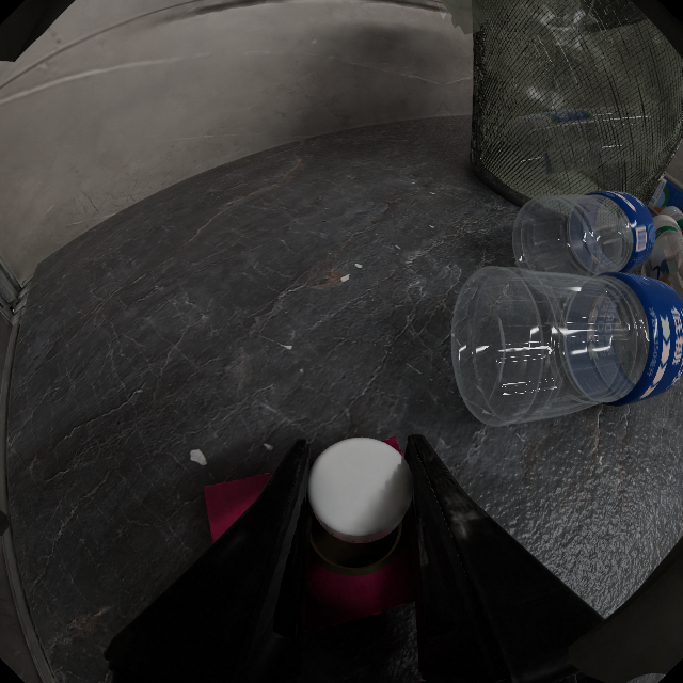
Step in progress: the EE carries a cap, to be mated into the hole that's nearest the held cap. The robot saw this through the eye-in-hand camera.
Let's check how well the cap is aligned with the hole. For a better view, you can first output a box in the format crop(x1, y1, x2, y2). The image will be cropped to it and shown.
crop(230, 360, 470, 600)
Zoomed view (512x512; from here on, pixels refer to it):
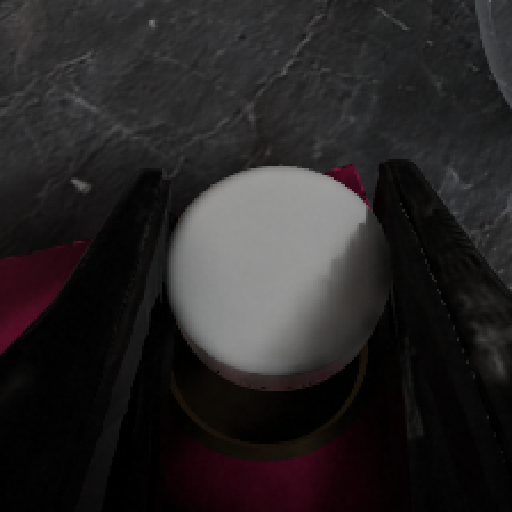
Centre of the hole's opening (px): [265, 350]
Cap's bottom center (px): [277, 294]
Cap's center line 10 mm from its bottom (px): [277, 276]
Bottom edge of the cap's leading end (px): [278, 391]
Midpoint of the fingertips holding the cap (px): [274, 203]
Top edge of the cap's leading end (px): [275, 203]
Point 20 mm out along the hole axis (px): [263, 339]
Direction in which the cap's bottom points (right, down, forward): [0.04, 0.67, 0.74]
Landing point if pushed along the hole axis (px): [276, 301]
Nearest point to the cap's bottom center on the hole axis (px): [264, 346]
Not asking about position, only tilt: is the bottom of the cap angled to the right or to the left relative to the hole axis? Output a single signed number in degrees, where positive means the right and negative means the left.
0
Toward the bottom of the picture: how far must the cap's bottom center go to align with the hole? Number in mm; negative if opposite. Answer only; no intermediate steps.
8
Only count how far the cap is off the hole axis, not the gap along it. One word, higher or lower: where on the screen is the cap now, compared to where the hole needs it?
higher
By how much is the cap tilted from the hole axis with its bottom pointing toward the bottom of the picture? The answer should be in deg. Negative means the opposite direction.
6
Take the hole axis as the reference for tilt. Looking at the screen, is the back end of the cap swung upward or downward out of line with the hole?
upward
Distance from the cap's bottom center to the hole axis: 8 mm
